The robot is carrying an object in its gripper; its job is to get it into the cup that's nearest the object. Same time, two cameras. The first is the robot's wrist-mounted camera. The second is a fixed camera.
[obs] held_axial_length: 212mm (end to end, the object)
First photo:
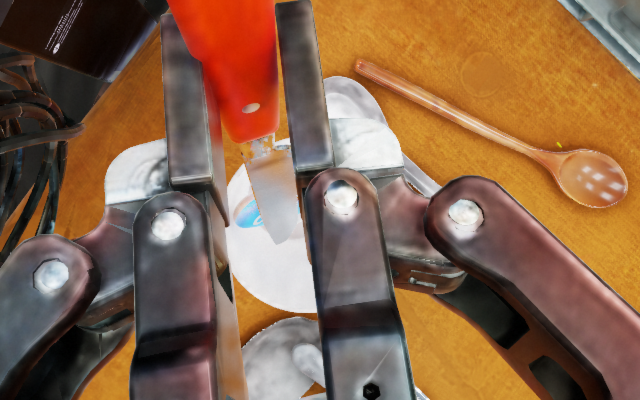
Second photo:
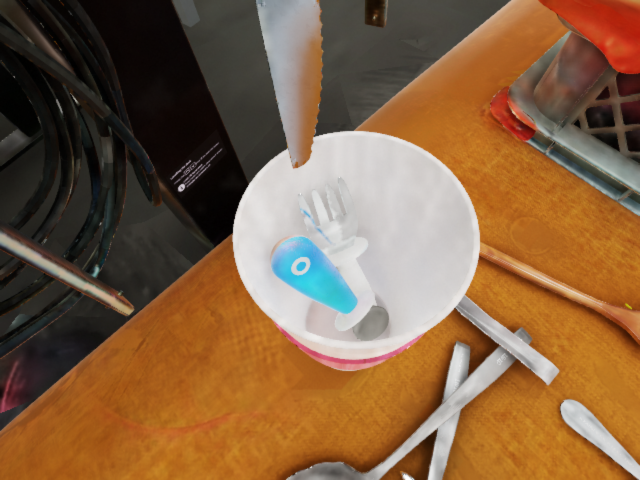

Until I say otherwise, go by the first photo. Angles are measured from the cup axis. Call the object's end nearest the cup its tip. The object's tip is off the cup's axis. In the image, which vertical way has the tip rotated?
Down
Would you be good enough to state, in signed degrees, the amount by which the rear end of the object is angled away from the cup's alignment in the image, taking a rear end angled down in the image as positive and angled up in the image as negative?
-23°
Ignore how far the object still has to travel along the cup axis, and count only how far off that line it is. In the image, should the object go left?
No
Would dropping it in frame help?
No
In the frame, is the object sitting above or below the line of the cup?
Below
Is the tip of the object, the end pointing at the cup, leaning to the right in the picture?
Yes
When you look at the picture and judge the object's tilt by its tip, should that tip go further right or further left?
The tip should go further left.
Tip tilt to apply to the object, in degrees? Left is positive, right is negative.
+4°
